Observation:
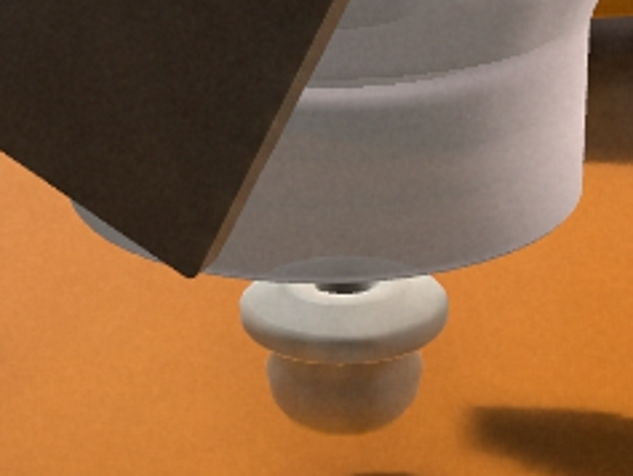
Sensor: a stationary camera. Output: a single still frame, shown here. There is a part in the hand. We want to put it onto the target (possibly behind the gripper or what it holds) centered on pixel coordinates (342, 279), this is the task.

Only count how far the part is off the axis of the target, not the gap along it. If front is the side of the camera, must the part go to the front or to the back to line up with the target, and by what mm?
To the front, 2 mm.
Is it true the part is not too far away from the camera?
No
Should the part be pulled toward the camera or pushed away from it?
pulled
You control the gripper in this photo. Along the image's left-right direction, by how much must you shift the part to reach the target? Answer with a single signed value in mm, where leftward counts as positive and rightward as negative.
-1 mm
